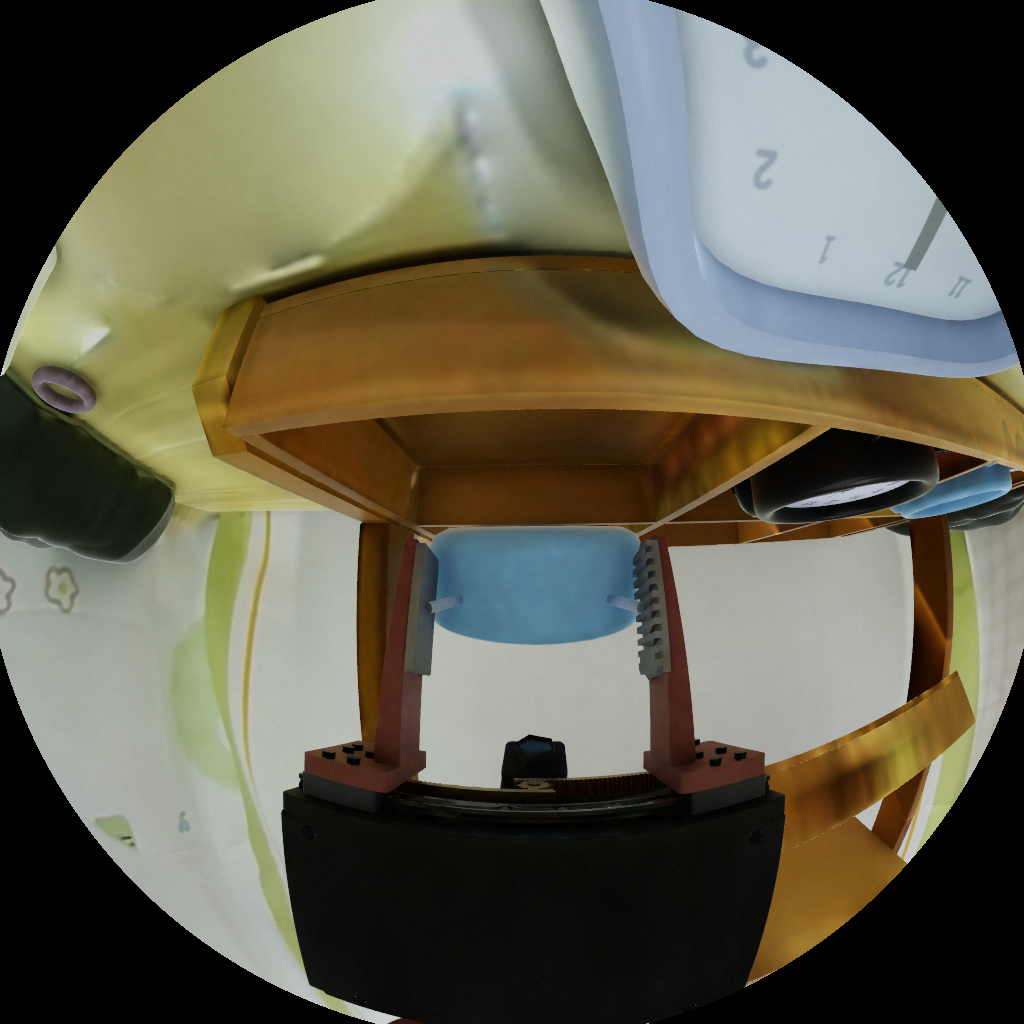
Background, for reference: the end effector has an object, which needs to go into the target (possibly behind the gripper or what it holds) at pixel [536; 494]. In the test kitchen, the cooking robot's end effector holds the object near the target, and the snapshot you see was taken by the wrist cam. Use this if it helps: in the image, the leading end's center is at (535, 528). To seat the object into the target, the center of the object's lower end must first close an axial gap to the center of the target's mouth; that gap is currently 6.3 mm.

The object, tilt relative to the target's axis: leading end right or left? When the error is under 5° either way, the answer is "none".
none
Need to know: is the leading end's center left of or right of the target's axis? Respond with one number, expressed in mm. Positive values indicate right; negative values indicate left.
-1
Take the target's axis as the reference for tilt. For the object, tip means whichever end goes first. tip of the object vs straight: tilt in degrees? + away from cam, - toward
-8°
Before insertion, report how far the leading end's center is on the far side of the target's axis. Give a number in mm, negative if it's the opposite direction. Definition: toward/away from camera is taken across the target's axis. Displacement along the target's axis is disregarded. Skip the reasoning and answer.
33
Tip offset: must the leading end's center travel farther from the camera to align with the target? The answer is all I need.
No
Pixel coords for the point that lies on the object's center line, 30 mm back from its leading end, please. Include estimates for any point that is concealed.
(535, 599)
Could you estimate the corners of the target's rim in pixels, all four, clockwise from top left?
(255, 432), (815, 427), (654, 522), (412, 525)
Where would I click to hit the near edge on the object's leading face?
(535, 525)
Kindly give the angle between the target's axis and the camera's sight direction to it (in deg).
76°
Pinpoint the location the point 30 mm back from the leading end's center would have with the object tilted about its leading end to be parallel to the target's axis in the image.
(536, 600)
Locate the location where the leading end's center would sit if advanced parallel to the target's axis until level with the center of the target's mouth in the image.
(535, 513)
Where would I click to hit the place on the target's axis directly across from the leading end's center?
(536, 512)
